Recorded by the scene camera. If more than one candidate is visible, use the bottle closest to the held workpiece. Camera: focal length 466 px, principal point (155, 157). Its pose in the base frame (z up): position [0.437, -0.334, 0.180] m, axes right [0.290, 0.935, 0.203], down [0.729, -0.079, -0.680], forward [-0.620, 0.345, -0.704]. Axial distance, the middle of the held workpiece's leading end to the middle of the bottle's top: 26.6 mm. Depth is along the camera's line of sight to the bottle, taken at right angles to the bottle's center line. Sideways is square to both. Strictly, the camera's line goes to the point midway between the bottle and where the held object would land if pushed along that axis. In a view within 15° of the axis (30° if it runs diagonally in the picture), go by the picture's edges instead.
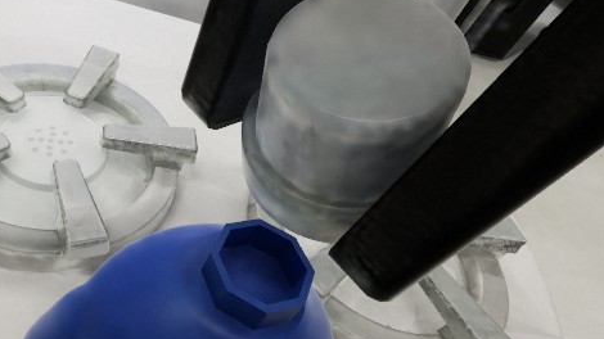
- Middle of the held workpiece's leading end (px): (330, 161)
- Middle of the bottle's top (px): (263, 261)
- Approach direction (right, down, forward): [-0.20, 0.68, 0.70]
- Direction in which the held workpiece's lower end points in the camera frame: [0.18, 0.47, 0.86]
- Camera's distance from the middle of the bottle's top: 8.9 cm
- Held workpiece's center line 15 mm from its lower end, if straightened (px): (389, 76)
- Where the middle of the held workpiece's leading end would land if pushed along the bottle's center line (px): (261, 260)
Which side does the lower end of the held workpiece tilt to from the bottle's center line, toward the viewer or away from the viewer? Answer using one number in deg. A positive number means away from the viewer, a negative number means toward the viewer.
26
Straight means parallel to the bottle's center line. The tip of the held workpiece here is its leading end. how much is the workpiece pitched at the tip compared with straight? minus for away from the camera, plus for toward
-26°
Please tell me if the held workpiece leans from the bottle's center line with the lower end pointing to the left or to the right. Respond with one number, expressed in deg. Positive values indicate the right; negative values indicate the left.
8
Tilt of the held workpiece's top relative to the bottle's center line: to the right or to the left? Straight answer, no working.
Left
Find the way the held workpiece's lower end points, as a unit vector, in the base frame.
[-0.14, 0.43, -0.89]
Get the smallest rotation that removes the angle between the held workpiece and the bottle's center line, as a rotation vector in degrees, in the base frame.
[-26, -8, 0]
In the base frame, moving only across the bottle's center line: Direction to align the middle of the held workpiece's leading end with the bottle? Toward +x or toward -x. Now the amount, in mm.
0.4 mm +x
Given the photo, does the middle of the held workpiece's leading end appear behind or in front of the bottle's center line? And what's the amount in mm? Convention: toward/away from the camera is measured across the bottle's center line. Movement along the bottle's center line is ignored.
0.0 mm
